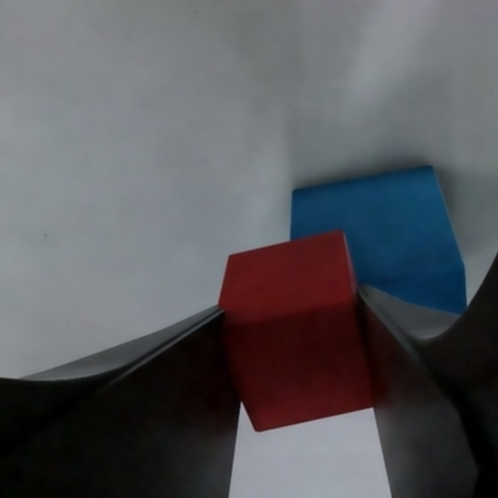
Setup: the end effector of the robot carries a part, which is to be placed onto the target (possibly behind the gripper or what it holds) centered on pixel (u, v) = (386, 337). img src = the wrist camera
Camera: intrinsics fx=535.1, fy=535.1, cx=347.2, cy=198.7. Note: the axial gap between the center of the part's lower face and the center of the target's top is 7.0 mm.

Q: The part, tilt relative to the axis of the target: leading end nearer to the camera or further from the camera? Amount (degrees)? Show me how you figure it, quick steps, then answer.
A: Leading end at (300, 289)
20 mm back along its center line: (300, 344)
If it were straight, that would be at (299, 356)
The difference has a component of 10.6 px nearer to the camera
At about 2.81 px/mm, that's 10.6 / 2.81 = 3.8 mm
Its rear end leans asin(3.8 / 20) = 11° that way, so its leading end points further from the camera
Answer: 11° further

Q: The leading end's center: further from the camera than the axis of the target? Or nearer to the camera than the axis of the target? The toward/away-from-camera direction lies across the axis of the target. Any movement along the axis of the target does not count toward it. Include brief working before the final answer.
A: Leading end at (300, 289), target at (386, 337)
Gap along the axis ≈ 7.0 mm
Pushed straight on, it lands at (301, 269)
Its miss has a component of 74.1 px nearer to the camera
Scale that way ≈ 2.37 px/mm
Offset = 74.1 / 2.37 = 31.3 mm
Answer: nearer

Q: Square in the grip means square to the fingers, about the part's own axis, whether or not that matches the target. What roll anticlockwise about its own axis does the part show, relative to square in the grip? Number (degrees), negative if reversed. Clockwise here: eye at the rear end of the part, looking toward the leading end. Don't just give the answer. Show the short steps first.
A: Across its leading end, its midline runs from (246, 301) to (355, 276)
Square in the fingers, that would run from (244, 295) to (357, 283)
So it's rolled about 9° anticlockwise
Answer: 9

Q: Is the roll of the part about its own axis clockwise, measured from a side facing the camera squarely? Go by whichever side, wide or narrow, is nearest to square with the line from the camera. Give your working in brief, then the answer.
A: Across its leading end, its midline runs from (246, 301) to (355, 276)
Square to the camera, that would run from (243, 289) to (357, 289)
So it's rolled about 15° anticlockwise
Answer: no
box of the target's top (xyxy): [284, 266, 472, 395]
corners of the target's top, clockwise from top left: (284, 296), (466, 266), (472, 372), (321, 395)
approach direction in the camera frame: [-0.06, -0.61, 0.79]
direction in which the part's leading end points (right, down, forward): [-0.07, -0.45, 0.89]
